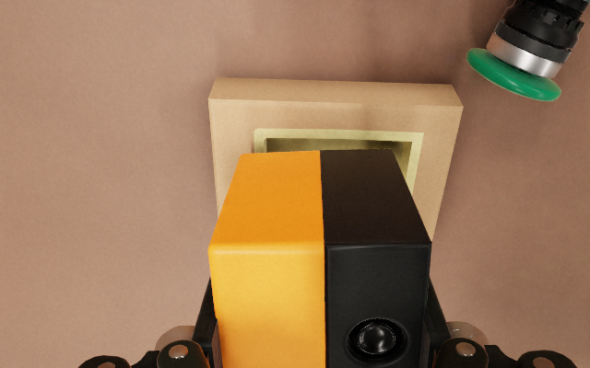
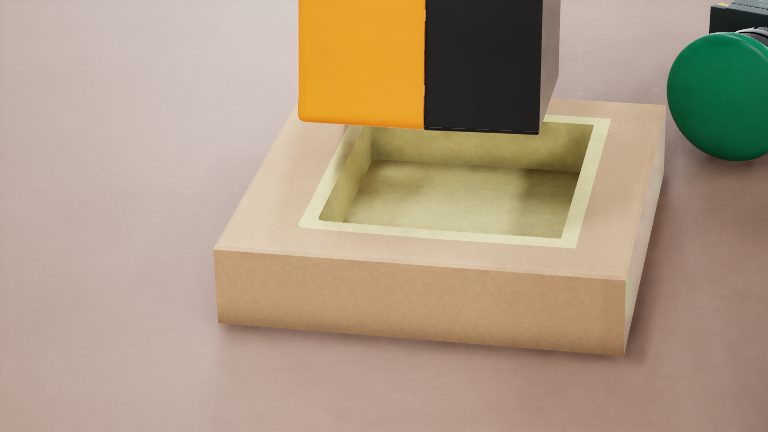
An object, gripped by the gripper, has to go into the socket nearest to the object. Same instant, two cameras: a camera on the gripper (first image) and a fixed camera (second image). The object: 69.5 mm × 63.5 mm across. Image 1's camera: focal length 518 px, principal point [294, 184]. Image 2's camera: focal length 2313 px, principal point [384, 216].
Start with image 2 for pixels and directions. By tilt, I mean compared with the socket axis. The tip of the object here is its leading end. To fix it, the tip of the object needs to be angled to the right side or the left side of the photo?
It needs to be angled to the right side.

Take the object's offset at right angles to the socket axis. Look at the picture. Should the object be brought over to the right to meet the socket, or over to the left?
right

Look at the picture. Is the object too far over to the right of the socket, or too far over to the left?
left

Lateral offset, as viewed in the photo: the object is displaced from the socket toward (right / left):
Left

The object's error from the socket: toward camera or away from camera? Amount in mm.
Away from camera, 4.9 mm.

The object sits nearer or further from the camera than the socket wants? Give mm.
Further, 4.9 mm.

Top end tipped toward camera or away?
away

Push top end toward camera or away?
toward
